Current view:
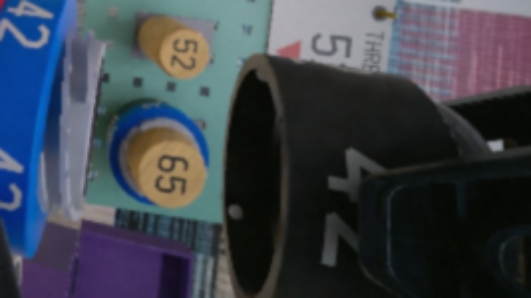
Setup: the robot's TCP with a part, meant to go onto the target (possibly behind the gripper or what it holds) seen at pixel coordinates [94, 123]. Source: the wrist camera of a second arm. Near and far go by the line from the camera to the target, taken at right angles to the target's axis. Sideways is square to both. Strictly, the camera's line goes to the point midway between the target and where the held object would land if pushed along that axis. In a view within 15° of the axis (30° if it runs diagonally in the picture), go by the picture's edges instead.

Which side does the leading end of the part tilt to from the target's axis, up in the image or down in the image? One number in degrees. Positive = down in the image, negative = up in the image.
0.5

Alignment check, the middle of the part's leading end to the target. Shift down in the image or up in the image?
Up

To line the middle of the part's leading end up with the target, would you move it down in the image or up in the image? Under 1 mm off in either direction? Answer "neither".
Up

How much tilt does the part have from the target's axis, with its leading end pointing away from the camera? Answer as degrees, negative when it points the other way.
-0.7
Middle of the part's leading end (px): (246, 173)
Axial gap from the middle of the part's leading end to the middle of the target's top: 0.0322 m
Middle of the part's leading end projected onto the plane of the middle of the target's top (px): (91, 139)
